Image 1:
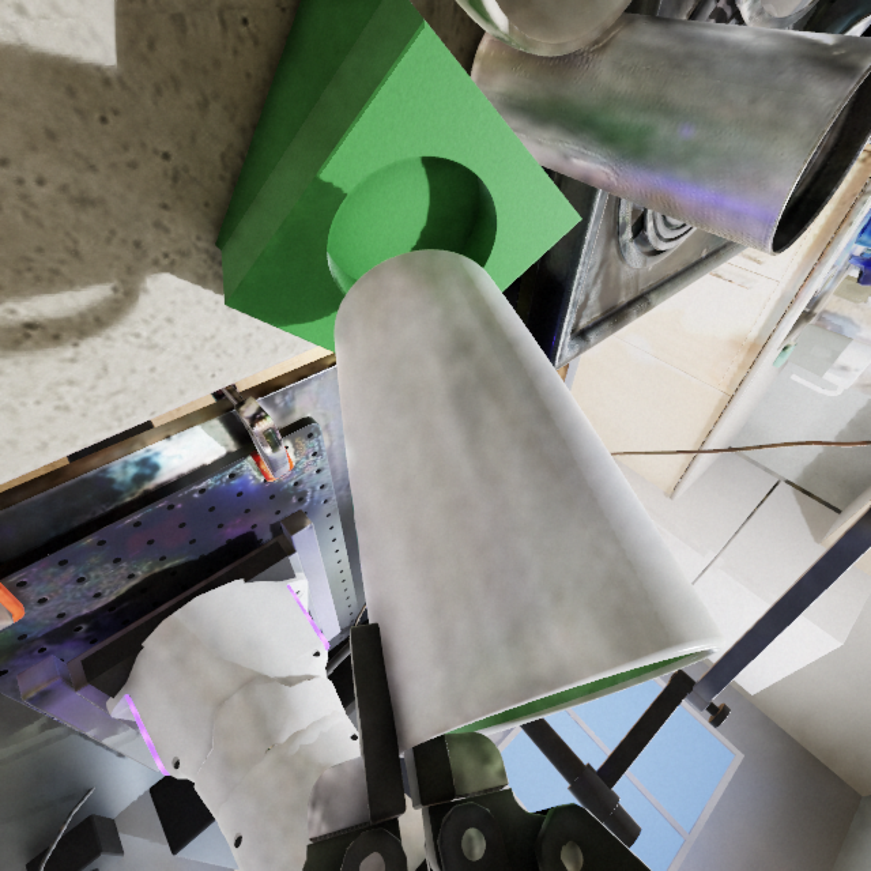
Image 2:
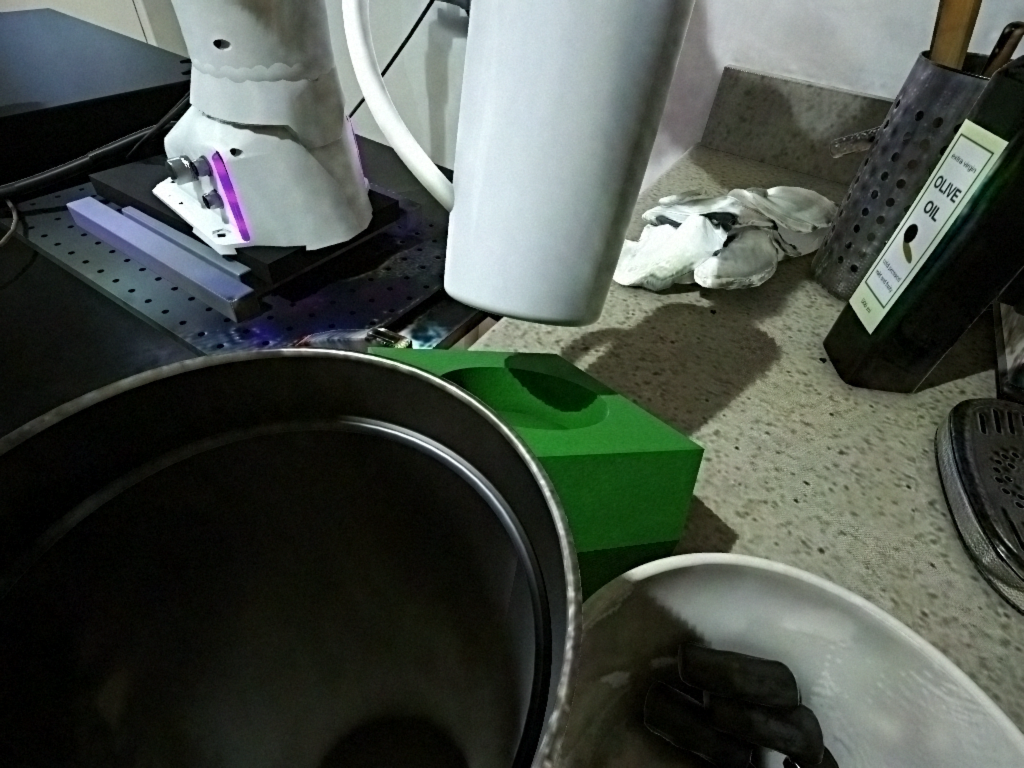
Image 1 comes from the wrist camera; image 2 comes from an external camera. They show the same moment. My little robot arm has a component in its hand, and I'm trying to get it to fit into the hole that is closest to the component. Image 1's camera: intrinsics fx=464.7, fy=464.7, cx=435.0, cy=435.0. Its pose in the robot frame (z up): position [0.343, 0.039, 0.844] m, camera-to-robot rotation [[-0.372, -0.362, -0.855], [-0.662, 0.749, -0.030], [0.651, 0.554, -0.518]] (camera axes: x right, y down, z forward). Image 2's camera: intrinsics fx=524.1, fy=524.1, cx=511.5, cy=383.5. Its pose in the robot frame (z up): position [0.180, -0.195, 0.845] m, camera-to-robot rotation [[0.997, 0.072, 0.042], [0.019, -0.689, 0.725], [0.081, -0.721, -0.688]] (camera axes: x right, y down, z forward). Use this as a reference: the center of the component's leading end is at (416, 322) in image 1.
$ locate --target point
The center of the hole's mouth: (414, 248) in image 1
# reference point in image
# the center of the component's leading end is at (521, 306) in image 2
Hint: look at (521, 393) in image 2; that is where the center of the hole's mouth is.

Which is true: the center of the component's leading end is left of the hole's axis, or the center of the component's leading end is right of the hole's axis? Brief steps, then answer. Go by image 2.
Leading end at (521, 306), hole at (521, 393)
Gap along the axis ≈ 37.2 mm
Pushed straight in, it lands at (510, 384)
Its miss has a component of 13.0 px left
Scale that way ≈ 2.15 px/mm
Offset = 13.0 / 2.15 = 6.0 mm
Final answer: left
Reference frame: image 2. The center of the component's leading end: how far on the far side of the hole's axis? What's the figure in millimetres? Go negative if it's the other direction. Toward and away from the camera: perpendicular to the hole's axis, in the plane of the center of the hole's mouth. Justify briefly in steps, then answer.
Image 2: leading end at (521, 306), hole at (521, 393)
Image 1: leading end at (416, 322), hole at (414, 248)
Let g be the gap along the axis, d the offset away from image 2's camera, and s the offset to the right in image 2
s ≈ -6.0 mm
In image 2 it looks 39.0 mm out along the axis: 0.95 g + 0.31 d = 39.0
In image 1 it looks -11.7 mm across the axis (right is positive): -1.0 d - 0.03 s = -11.7
Solving: g = 37.2 mm, d = 11.9 mm
Final answer: 11.9
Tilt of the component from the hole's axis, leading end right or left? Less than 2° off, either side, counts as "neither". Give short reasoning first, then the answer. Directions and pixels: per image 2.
Leading end at (521, 306)
50 mm back along its center line: (544, 191)
If it were straight, that would be at (537, 190)
The difference has a component of 7.0 px right
At about 2.35 px/mm, that's 7.0 / 2.35 = 3.0 mm
Its tail end leans asin(3.0 / 50) = 3° that way, so its leading end points left
Final answer: left
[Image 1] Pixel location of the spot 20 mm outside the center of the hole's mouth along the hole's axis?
(426, 275)
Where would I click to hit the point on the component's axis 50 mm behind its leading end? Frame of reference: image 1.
(448, 408)
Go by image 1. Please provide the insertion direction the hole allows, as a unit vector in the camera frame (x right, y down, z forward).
[-0.28, -0.81, 0.52]
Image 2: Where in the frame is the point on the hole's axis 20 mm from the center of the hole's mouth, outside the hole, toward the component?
(528, 351)
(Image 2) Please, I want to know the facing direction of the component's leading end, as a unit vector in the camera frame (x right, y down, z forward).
[-0.19, 0.93, 0.30]
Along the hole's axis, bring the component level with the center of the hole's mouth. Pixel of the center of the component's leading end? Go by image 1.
(396, 269)
